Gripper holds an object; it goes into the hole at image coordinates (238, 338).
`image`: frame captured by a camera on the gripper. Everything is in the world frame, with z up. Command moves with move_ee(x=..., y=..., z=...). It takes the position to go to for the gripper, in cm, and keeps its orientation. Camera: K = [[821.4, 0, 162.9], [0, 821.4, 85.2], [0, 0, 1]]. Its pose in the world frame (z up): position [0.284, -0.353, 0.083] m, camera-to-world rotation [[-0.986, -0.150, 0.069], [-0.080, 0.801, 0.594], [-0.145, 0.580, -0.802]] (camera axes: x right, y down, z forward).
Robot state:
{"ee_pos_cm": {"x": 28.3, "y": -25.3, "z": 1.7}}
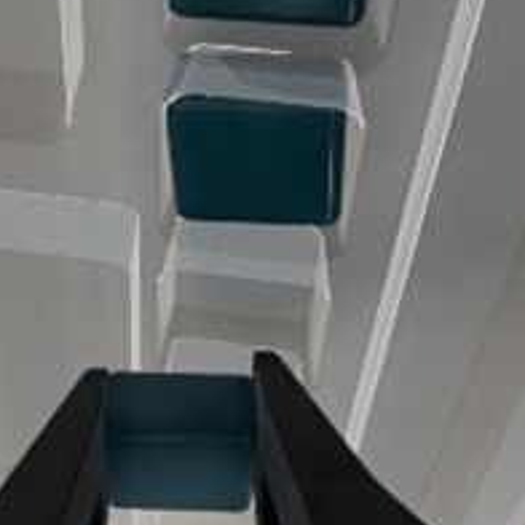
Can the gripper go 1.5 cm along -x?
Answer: move_ee(x=26.8, y=-25.3, z=1.7)
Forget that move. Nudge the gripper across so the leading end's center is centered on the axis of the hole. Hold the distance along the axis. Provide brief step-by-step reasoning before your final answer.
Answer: Now at {"x": 28.3, "y": -25.3, "z": 1.7}
Move by {"x": -0.6, "y": -1.3, "z": 0.0}
x: 28.3 - 0.6 = 27.7
y: -25.3 - 1.3 = -26.6
z: 1.7 + 0.0 = 1.7
So: move_ee(x=27.7, y=-26.6, z=1.7)
